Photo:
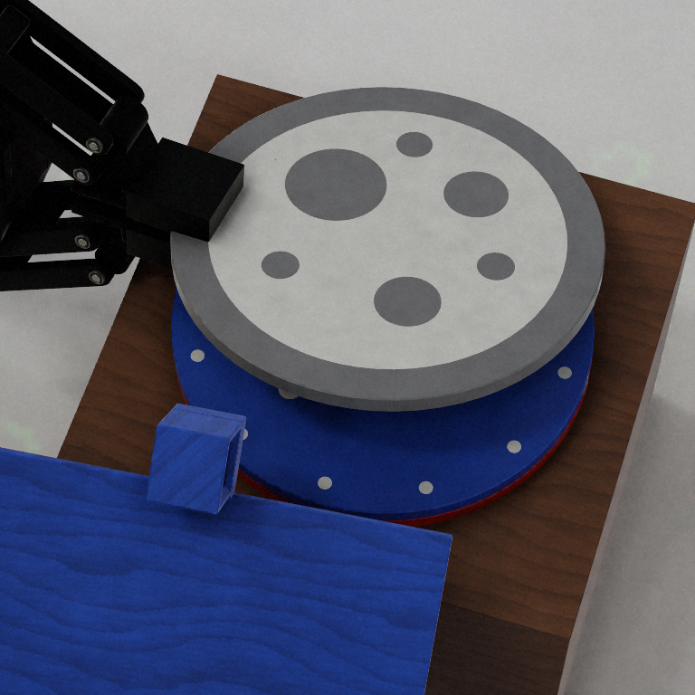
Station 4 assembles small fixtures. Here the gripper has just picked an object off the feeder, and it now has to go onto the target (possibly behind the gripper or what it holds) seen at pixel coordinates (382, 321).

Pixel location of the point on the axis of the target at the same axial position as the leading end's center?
(384, 279)
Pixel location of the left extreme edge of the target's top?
(170, 311)
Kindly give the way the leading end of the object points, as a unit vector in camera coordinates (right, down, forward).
[-0.01, 0.66, 0.75]
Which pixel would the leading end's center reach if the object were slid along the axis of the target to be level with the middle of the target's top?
(385, 289)
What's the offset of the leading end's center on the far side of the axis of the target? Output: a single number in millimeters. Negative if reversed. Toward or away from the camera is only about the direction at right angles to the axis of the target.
8.0
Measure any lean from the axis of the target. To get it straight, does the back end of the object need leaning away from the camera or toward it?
Toward the camera
